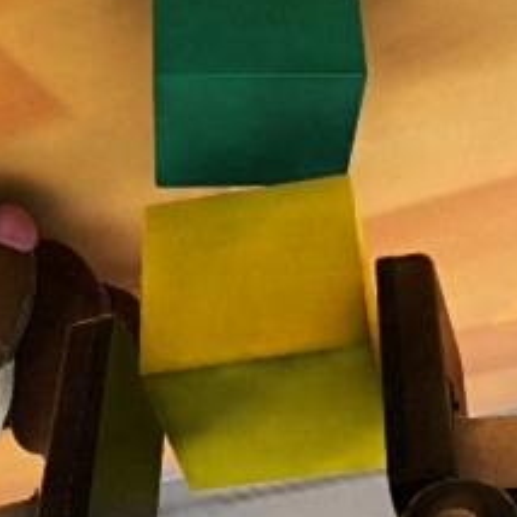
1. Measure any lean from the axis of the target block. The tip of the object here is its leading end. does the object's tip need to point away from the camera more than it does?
no
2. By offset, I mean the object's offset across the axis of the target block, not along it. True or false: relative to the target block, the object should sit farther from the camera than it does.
False
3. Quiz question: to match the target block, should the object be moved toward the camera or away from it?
Toward it
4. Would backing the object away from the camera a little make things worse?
Yes
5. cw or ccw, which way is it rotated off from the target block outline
ccw
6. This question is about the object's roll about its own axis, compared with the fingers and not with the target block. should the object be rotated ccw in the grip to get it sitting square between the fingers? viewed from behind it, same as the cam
yes
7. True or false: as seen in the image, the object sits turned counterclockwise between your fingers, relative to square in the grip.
False
